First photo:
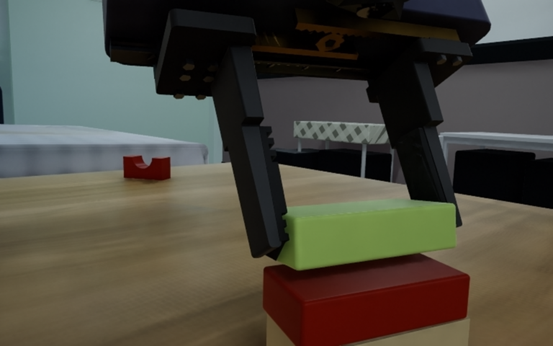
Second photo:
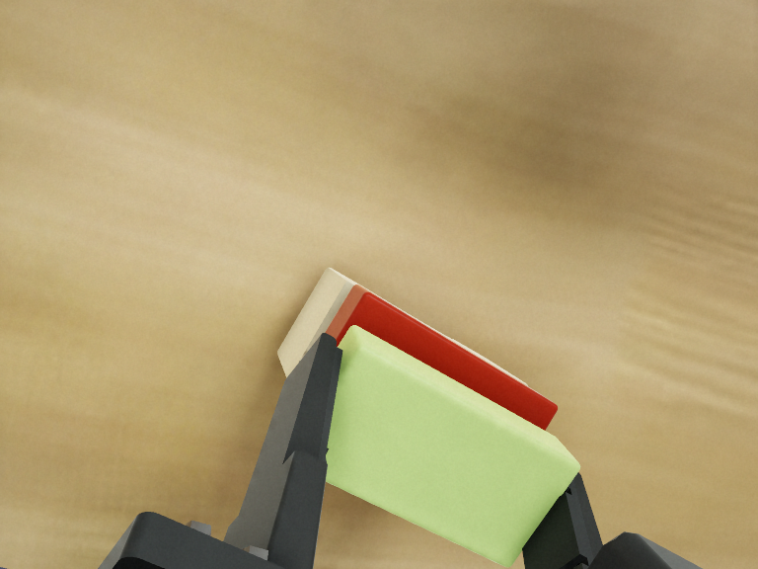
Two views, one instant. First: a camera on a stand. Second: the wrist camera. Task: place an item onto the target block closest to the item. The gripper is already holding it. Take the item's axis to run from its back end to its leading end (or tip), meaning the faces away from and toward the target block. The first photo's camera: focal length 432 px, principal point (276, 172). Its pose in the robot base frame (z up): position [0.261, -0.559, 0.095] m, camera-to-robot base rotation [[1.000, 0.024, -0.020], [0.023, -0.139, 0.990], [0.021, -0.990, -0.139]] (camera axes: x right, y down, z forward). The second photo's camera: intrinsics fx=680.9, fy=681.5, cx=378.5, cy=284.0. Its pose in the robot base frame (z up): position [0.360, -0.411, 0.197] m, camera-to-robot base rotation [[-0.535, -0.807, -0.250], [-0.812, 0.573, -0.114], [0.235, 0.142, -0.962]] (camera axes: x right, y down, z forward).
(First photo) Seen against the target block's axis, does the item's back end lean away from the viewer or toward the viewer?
away

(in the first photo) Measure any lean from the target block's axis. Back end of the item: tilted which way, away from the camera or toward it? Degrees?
Away from the camera, 6°

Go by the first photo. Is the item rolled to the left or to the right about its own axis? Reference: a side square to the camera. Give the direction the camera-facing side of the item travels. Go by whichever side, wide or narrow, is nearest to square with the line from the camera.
right

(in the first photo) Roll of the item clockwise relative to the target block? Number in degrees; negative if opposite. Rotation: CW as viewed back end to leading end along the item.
-1

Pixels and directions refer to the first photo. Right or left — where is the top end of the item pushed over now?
It is pushed over to the left.

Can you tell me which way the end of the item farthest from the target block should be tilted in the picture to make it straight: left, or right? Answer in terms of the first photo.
Right

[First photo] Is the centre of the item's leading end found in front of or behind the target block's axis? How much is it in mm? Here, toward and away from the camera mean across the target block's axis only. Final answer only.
behind, 6 mm

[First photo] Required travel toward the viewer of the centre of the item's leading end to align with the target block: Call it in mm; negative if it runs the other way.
6
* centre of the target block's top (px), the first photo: (365, 270)
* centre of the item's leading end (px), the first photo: (356, 250)
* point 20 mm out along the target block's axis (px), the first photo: (368, 209)
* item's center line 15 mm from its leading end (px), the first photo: (355, 206)
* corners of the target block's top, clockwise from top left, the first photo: (261, 265), (408, 246), (473, 274), (303, 304)
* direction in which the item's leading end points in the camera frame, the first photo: [0.03, 1.00, 0.02]
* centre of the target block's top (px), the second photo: (437, 404)
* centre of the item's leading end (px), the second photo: (425, 433)
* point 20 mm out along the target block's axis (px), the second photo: (467, 434)
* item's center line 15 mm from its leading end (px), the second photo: (441, 465)
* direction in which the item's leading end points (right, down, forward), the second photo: [-0.17, -0.25, 0.95]
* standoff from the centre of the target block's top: 4 mm
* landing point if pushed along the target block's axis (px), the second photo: (419, 427)
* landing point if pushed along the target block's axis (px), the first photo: (356, 262)
